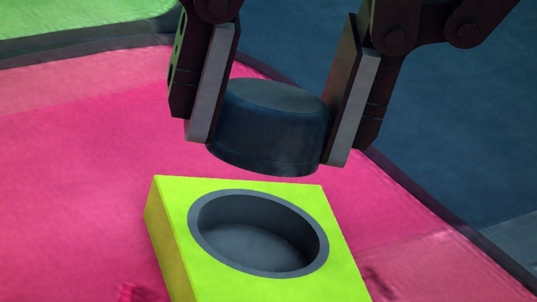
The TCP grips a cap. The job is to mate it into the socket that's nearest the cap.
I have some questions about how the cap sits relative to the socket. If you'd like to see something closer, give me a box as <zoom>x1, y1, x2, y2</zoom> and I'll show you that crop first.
<zoom>90, 12, 380, 302</zoom>
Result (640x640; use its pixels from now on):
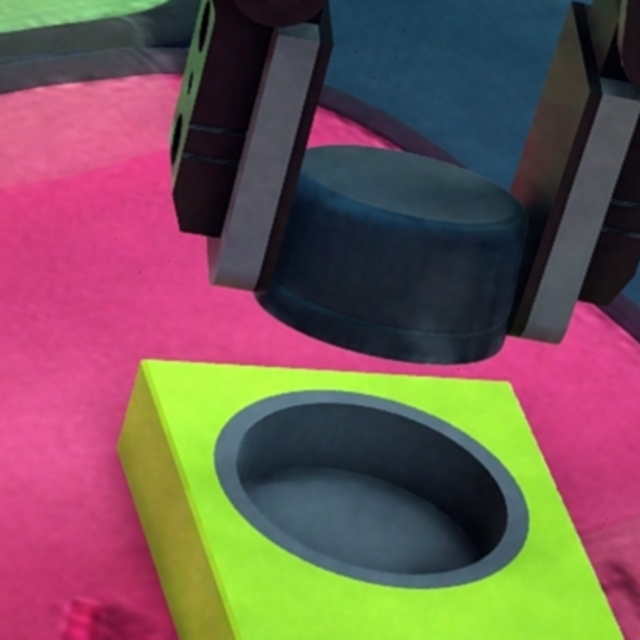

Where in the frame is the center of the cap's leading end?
(376, 318)

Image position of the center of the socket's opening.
(372, 486)

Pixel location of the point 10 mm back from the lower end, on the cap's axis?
(394, 242)

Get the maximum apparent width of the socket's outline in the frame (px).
279

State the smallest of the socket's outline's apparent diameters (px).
157

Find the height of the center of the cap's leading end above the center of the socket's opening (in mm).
28.1

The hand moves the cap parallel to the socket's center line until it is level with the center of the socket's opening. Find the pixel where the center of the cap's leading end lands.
(322, 498)

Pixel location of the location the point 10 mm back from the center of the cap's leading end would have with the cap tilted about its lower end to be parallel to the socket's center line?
(397, 251)

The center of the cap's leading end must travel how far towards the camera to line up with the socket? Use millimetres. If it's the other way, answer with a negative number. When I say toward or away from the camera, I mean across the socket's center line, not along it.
-5.8

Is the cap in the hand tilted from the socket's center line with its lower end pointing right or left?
right

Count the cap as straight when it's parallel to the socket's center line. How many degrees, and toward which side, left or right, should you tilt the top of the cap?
3 degrees, right

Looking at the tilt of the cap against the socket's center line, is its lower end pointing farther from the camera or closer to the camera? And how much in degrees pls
14° closer

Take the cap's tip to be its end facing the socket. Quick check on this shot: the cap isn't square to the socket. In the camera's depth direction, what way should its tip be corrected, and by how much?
Away from the camera, 14°
